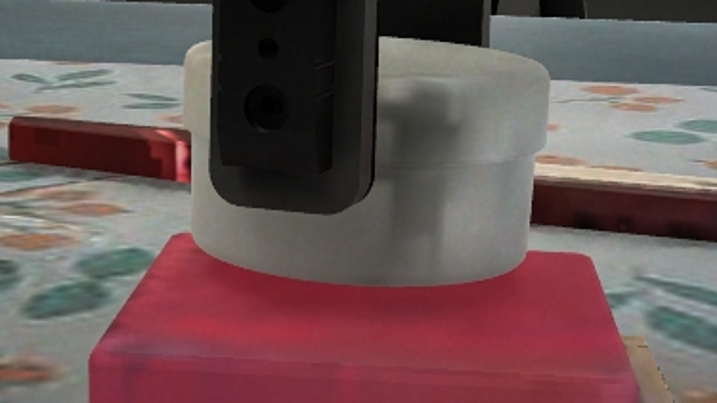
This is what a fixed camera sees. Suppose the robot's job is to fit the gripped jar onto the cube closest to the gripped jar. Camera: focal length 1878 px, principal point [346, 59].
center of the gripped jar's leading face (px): [357, 248]
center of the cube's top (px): [374, 296]
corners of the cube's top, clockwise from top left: [172, 229], [612, 250], [639, 383], [76, 353]
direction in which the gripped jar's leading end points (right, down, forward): [-0.05, 0.99, 0.13]
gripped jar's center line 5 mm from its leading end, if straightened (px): [358, 216]
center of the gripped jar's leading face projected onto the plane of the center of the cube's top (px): [357, 270]
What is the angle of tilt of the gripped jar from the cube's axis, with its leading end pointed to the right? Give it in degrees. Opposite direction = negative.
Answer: -1
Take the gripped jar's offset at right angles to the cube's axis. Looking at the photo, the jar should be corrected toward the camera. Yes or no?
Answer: Yes
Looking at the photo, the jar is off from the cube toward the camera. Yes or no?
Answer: No
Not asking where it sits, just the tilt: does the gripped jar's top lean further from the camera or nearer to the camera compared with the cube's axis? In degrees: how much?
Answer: further, 1 deg
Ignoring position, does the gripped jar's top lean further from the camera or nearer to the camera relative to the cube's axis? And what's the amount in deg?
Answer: further, 1 deg
